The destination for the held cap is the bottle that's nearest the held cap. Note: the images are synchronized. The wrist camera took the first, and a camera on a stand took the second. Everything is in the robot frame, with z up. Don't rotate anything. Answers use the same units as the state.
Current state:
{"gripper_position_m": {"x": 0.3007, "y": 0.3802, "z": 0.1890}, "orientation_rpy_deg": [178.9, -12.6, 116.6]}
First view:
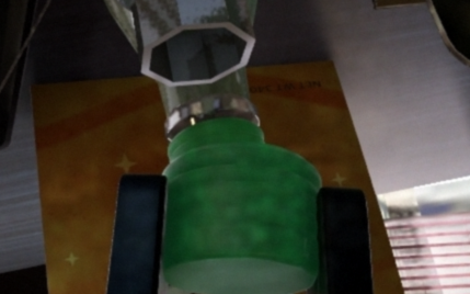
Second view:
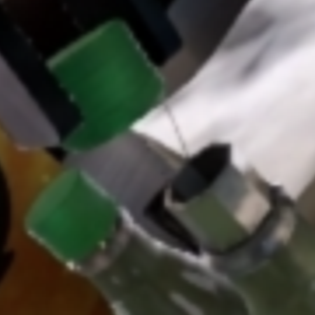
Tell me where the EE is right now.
{"x": 0.3007, "y": 0.3802, "z": 0.1890}

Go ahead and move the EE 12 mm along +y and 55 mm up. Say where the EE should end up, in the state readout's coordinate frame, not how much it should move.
{"x": 0.3007, "y": 0.3922, "z": 0.2440}
